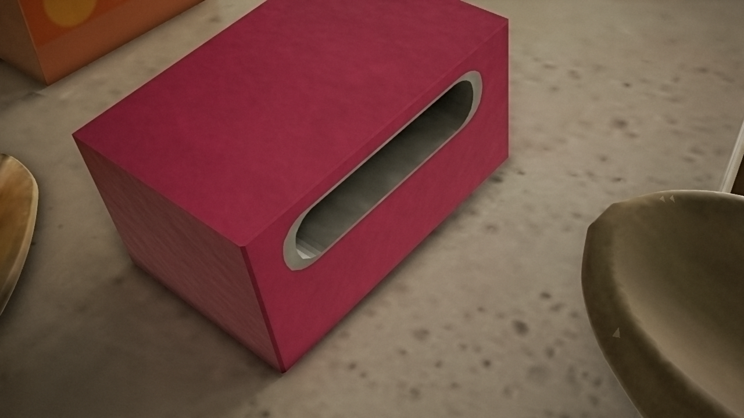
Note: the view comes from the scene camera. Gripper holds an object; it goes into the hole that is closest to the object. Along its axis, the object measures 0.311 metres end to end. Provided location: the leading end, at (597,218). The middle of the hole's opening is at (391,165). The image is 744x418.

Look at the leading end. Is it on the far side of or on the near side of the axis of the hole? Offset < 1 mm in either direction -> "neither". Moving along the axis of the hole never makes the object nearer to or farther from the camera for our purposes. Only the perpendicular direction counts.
Far side
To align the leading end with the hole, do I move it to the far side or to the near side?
Near side
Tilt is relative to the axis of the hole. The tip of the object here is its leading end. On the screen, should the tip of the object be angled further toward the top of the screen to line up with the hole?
No
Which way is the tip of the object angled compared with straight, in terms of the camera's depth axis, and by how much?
Toward the camera, 8°
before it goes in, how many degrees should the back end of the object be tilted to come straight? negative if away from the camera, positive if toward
+8°
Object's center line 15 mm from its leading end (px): (665,266)
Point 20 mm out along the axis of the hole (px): (469,207)
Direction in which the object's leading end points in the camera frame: [-0.72, -0.57, 0.38]
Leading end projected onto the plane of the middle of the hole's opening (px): (425,133)
